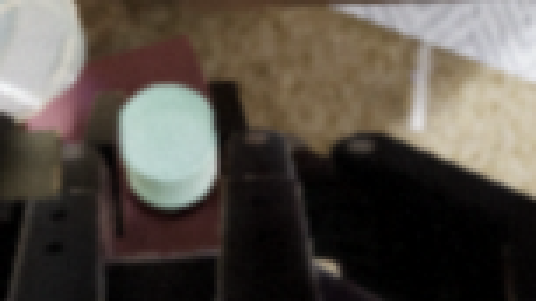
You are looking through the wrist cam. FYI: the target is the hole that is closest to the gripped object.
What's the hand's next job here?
Tilt the gripped object's tail end 5.5 degrees to the right and 2.4 degrees nearer to the camera, pivoting on its leading end. Move the gripped object 0.7 mm to the left. Then guide it straight in.
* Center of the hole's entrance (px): (167, 169)
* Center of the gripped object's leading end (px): (170, 162)
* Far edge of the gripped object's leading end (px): (175, 119)

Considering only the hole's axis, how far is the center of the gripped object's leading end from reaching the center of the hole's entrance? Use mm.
Can't tell exactly from this far: probably 0 to 12 mm. A closer look would help.
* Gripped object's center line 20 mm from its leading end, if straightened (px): (173, 134)
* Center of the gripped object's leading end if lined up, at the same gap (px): (168, 161)
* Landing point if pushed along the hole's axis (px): (170, 170)
